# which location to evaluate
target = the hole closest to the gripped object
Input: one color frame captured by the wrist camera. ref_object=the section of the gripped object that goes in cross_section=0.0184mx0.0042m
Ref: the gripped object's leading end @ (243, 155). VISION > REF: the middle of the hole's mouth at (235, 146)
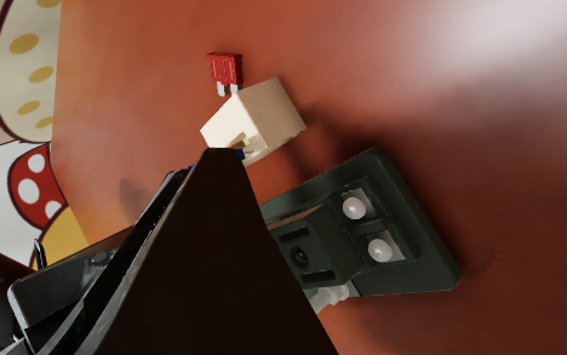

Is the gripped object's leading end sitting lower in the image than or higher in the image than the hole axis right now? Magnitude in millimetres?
lower, 4.7 mm
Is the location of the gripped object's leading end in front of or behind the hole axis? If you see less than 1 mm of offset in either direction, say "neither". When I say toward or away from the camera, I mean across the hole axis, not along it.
in front
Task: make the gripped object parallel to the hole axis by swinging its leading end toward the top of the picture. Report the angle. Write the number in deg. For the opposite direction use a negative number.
8
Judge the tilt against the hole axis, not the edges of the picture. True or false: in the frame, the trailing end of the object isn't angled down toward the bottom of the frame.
True
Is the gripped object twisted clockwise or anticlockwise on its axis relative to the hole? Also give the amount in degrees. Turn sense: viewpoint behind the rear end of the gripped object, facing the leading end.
clockwise, 7 degrees
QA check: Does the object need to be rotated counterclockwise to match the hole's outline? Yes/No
Yes
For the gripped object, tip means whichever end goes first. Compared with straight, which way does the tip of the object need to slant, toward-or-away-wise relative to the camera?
Toward the camera
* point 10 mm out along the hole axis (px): (215, 155)
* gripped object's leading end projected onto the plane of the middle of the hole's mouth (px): (248, 153)
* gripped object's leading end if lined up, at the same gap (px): (230, 148)
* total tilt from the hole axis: 10 degrees
